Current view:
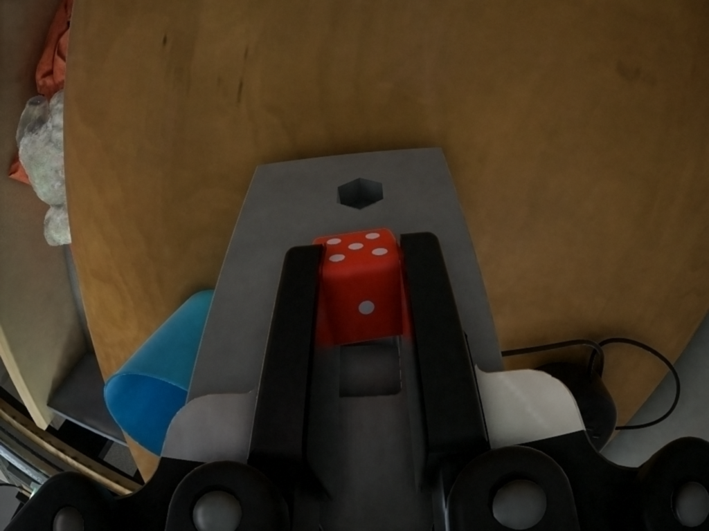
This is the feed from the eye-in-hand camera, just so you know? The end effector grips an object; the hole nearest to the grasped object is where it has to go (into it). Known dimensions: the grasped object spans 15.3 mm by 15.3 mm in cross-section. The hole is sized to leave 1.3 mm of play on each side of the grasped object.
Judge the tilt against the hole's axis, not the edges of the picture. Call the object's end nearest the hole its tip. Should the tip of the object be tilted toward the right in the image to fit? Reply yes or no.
yes
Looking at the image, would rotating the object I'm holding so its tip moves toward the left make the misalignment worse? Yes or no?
Yes
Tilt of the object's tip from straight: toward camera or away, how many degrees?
Toward, 21°
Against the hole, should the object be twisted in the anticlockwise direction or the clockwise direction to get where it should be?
clockwise
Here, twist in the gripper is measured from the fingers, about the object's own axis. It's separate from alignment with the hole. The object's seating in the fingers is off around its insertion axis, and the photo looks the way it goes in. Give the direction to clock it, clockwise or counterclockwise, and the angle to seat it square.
clockwise, 8°
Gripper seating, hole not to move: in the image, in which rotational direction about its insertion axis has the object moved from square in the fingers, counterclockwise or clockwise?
Counterclockwise
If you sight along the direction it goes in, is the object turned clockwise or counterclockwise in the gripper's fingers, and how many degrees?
Counterclockwise, 8 degrees
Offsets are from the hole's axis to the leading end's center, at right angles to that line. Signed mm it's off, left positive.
-2.4 mm
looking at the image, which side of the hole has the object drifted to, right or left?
right
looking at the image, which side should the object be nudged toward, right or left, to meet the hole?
left
